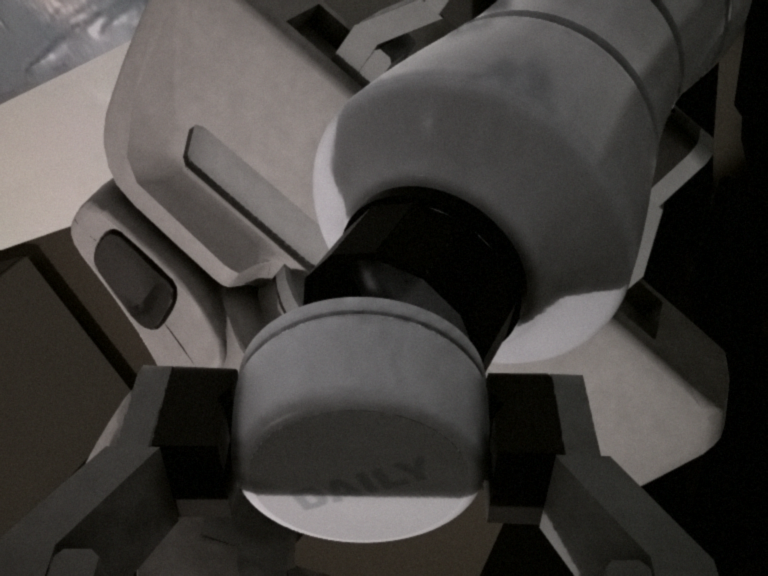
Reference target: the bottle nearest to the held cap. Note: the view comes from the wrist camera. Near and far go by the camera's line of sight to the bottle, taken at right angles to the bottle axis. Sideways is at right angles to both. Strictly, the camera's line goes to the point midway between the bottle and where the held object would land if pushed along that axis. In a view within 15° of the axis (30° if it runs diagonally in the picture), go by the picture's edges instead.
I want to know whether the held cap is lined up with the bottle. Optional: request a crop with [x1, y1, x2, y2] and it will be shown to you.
[100, 140, 530, 570]
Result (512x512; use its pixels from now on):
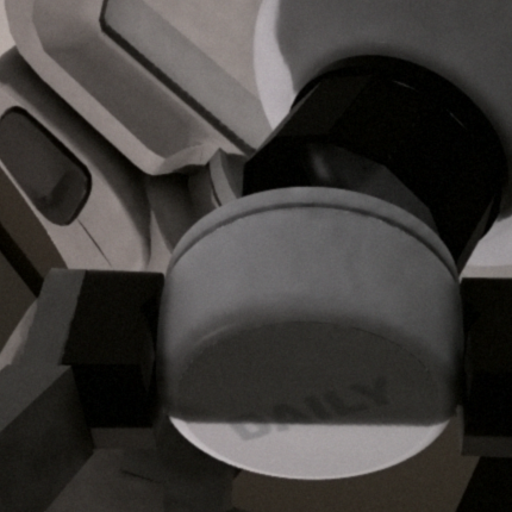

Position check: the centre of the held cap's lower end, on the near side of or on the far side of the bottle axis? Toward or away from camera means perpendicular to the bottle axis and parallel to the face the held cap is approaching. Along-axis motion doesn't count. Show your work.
Leading end at (312, 290), bottle at (344, 232)
Gap along the axis ≈ 10.0 mm
Pushed straight on, it lands at (344, 244)
Its miss has a component of 9.5 px to the far side
Scale that way ≈ 4.44 px/mm
Offset = 9.5 / 4.44 = 2.1 mm
Answer: far side

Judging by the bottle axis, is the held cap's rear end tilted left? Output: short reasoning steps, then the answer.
Leading end at (312, 290)
10 mm back along its center line: (310, 348)
If it were straight, that would be at (277, 341)
The difference has a component of 30.9 px right
At about 7.66 px/mm, that's 30.9 / 7.66 = 4.0 mm
Its rear end leans asin(4.0 / 10) = 24° that way, so its leading end points left
Answer: no

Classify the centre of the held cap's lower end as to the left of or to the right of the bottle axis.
right
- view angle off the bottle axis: 50 deg
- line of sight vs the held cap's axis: 49 deg
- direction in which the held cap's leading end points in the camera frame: [0.01, -0.68, 0.74]
